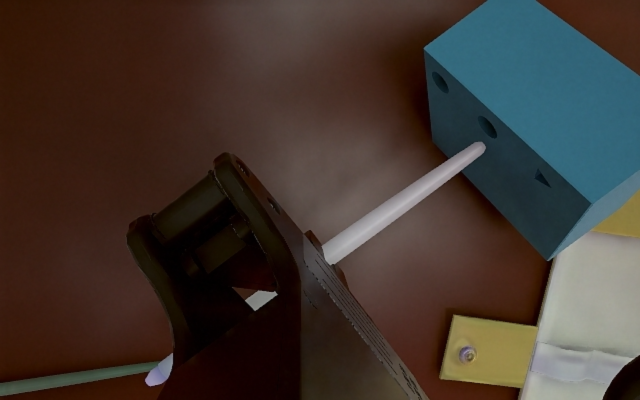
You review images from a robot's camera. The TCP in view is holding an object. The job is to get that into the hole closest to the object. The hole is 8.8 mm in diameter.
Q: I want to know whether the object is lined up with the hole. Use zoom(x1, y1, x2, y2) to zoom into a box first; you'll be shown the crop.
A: zoom(400, 100, 510, 210)
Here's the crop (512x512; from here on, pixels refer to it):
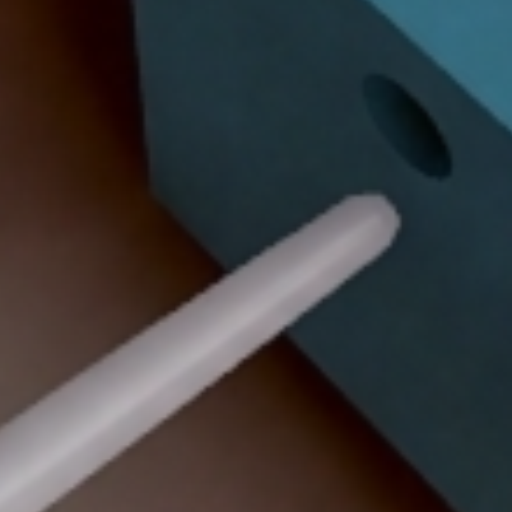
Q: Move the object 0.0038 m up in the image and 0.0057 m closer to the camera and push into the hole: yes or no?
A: No. Swing the object's back end 6.0° closer to the camera, pivoting on its leading end. Then make that move, and slide it straight in.
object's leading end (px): x=387, y=208
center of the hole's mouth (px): x=406, y=126
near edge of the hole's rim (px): x=426, y=110
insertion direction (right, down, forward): [0.80, -0.59, -0.01]
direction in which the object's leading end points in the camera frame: [0.80, -0.59, -0.11]
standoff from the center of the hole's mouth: 0.0025 m
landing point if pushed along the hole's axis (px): x=416, y=187
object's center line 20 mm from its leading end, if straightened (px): x=160, y=376
